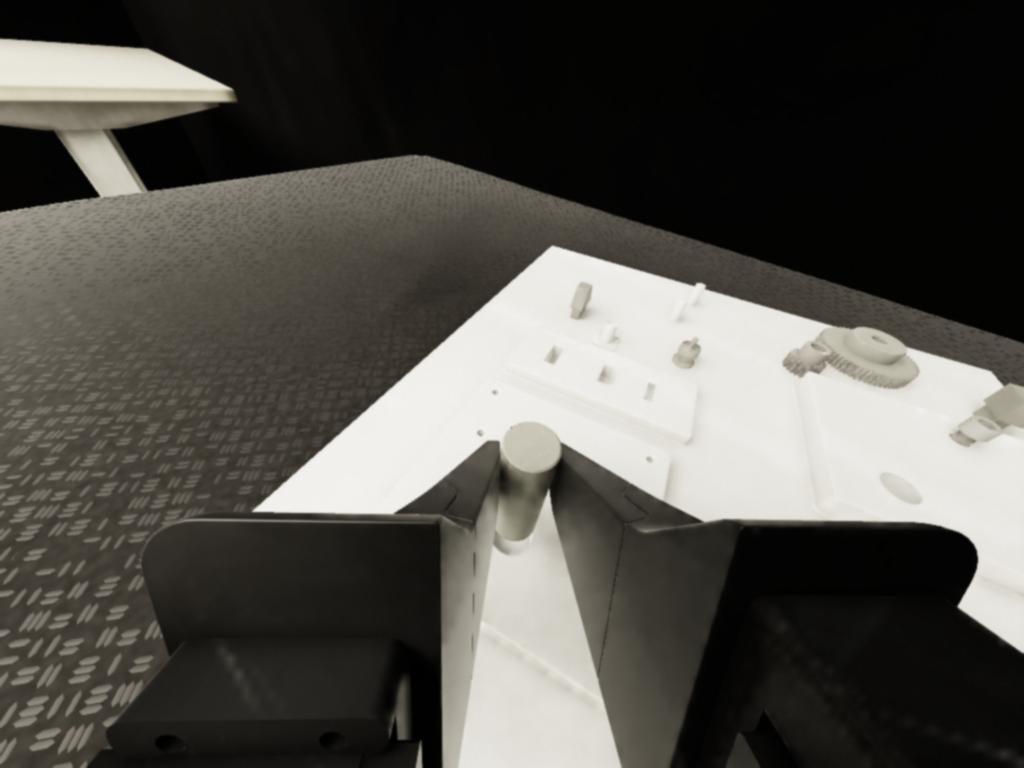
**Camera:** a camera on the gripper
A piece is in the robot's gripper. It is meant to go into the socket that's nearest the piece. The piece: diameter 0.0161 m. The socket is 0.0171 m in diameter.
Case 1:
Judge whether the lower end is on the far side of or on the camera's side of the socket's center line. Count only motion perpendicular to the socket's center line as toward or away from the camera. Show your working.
Lower end at (514, 519), socket at (511, 532)
Gap along the axis ≈ 18.3 mm
Pushed straight in, it lands at (510, 538)
Its miss has a component of 5.2 px towards the camera
Scale that way ≈ 2.47 px/mm
Offset = 5.2 / 2.47 = 2.1 mm
Answer: Camera's side
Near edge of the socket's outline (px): (506, 554)
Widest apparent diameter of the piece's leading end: 44 px
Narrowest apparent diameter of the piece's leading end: 42 px
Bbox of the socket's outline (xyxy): [490, 512, 532, 554]
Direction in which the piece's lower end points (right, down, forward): [-0.09, 0.69, 0.72]
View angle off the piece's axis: 23°
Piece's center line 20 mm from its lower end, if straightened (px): (519, 493)
